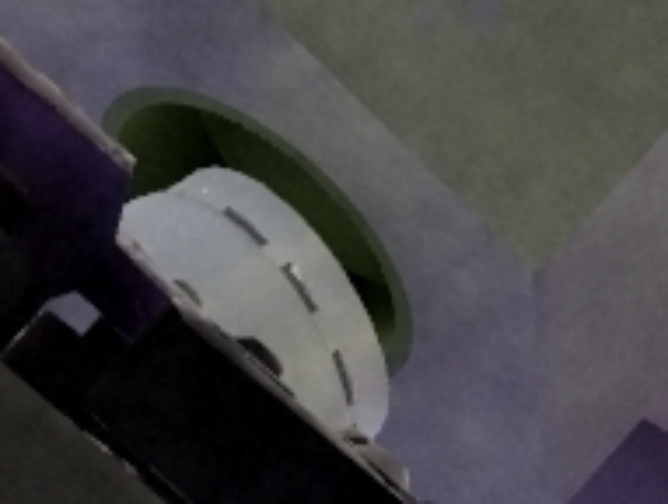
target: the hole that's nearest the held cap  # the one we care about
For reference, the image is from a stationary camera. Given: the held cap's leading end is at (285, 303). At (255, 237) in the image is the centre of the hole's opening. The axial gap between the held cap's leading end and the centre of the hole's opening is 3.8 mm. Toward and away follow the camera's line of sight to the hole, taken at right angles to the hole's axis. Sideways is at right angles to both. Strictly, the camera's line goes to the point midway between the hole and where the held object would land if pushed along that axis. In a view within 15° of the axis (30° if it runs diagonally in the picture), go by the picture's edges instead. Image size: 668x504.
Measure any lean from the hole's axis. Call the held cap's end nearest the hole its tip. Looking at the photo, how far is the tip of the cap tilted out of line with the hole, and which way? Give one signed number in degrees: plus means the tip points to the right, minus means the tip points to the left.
12°
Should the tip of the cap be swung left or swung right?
It should be swung left.
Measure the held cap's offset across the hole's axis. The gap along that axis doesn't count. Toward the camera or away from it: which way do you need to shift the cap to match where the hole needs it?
Away
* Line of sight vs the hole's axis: 62°
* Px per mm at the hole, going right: 15.3
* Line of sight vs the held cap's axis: 65°
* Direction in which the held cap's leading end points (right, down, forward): [0.75, -0.51, 0.42]
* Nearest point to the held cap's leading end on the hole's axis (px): (219, 275)
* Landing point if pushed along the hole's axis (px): (321, 265)
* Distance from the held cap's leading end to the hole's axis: 5.5 mm
